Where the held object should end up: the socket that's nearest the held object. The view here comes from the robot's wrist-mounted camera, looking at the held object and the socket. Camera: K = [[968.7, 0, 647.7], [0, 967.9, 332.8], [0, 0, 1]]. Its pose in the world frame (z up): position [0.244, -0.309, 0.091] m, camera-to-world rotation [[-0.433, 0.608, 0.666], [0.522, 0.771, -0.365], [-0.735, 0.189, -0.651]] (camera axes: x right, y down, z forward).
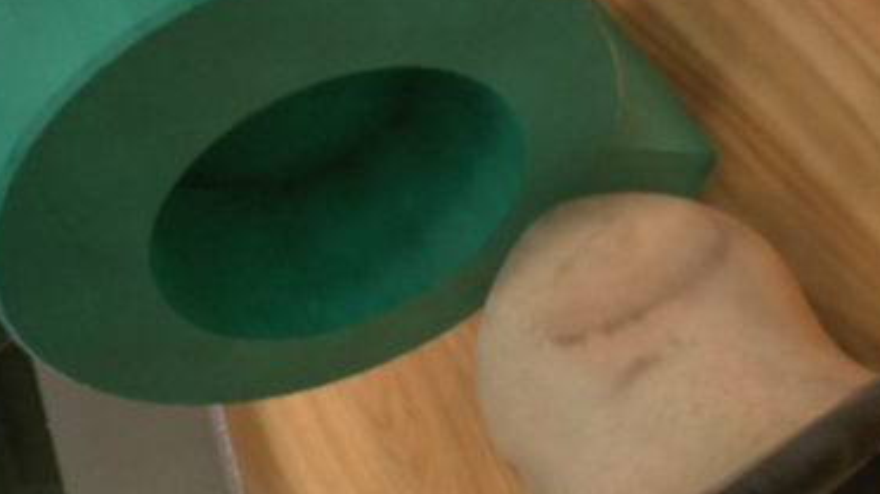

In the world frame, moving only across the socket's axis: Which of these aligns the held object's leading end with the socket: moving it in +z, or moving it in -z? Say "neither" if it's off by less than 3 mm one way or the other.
+z
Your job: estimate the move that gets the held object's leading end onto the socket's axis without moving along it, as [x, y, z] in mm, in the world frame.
[-2.0, 0.0, 21.3]
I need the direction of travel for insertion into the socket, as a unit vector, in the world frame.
[0.00, -1.00, 0.00]
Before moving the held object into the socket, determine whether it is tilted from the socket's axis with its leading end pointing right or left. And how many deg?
Right, 1.2 degrees
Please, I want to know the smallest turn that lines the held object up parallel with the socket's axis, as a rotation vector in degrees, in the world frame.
[0, 0, 2]
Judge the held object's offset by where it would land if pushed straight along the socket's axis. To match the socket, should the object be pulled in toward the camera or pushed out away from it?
Pulled in
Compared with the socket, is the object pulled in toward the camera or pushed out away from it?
Pushed out
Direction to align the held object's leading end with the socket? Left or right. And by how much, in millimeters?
Left, 15.5 mm
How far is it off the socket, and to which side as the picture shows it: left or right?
15.5 mm to the right
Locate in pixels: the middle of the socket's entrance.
[354, 218]
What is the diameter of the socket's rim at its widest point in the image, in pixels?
398 px
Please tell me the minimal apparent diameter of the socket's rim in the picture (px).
237 px
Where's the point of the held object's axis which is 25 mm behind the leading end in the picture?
[683, 423]
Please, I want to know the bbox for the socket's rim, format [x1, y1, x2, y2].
[150, 66, 524, 340]
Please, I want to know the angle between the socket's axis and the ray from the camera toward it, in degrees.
54.2 degrees
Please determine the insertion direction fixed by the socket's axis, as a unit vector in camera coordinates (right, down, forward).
[-0.52, -0.77, 0.37]
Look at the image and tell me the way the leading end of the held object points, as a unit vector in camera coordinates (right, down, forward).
[-0.51, -0.79, 0.35]
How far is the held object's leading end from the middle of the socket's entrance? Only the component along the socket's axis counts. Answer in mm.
1.4 mm
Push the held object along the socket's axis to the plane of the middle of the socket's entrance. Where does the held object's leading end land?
[547, 208]
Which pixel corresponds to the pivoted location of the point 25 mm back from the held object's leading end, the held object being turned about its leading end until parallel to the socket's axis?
[687, 418]
